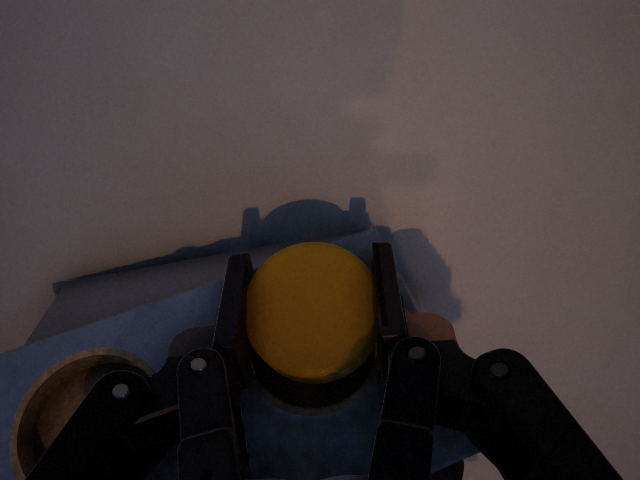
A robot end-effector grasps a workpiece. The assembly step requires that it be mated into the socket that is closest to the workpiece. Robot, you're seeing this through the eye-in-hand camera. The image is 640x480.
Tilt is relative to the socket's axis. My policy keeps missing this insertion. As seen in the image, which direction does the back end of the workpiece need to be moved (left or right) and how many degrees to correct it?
Right, 4 degrees
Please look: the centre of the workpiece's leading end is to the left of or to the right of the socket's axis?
Right
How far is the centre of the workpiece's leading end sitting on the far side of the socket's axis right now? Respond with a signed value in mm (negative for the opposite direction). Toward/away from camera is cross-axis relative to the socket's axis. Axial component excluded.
5.9
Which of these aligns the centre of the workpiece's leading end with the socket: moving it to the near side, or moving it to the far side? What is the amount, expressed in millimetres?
5.9 mm to the near side
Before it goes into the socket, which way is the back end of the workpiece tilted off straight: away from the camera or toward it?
The back end is tilted 5° toward the camera.
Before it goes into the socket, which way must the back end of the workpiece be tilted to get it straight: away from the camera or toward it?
The back end must be tilted 5° away from the camera.
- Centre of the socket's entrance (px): (312, 340)
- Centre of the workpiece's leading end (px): (315, 318)
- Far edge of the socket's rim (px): (309, 281)
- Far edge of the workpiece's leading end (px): (312, 258)
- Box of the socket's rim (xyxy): [247, 281, 377, 407]
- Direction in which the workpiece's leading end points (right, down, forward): [0.08, 0.39, 0.92]
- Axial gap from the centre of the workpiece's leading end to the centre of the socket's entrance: 5.0 mm
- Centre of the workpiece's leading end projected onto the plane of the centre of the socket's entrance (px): (316, 323)
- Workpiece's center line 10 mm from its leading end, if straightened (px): (315, 307)
